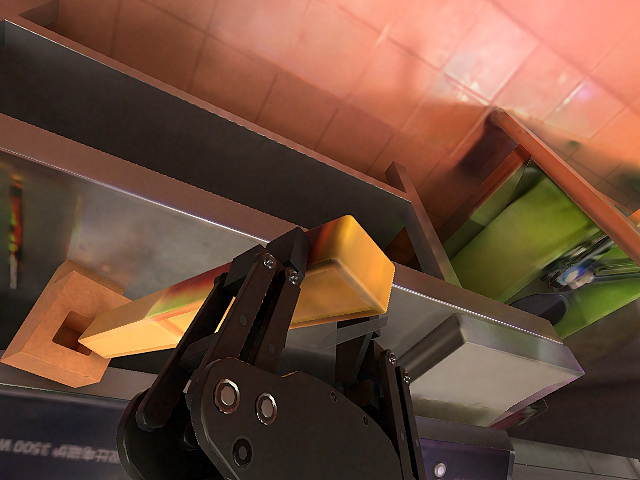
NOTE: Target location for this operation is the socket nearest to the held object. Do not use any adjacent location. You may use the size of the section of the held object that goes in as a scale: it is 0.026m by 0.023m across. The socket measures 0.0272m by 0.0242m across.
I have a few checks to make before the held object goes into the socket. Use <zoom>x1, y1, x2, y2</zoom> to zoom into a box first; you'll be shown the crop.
<zoom>10, 270, 170, 430</zoom>
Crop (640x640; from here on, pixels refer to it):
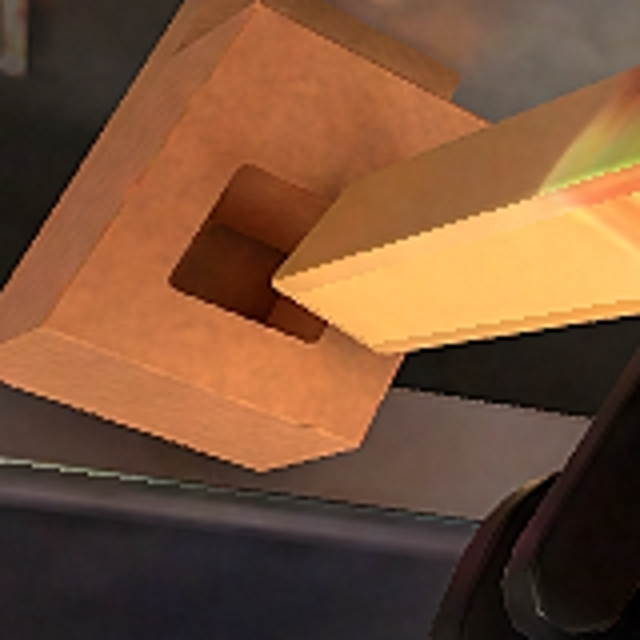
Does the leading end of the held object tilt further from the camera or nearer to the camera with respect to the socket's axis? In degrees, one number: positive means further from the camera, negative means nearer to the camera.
4
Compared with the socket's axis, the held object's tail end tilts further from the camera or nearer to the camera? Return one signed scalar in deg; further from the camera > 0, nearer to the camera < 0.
-4
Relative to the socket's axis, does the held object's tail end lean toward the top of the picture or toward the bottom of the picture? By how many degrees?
2 deg down
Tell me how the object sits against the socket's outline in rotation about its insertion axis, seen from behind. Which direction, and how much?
Clockwise, 9 degrees
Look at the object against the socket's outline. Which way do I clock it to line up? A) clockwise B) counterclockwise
B
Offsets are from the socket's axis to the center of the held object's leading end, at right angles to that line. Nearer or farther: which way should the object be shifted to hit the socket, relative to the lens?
Nearer
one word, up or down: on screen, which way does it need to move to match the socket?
up
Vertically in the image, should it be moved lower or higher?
Higher
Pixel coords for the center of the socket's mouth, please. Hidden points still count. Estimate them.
[279, 253]
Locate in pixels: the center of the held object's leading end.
[367, 267]
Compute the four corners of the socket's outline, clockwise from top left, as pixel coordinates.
[242, 160], [382, 225], [316, 346], [163, 285]
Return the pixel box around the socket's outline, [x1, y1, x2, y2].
[163, 160, 382, 346]
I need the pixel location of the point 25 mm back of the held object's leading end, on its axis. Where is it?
[424, 251]
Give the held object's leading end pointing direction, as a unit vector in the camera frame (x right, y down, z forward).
[-0.75, 0.27, 0.60]
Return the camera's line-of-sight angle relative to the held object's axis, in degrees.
21
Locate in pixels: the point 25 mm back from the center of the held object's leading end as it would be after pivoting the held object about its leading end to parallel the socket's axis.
[431, 242]
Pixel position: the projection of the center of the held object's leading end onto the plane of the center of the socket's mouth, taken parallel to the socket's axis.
[358, 270]
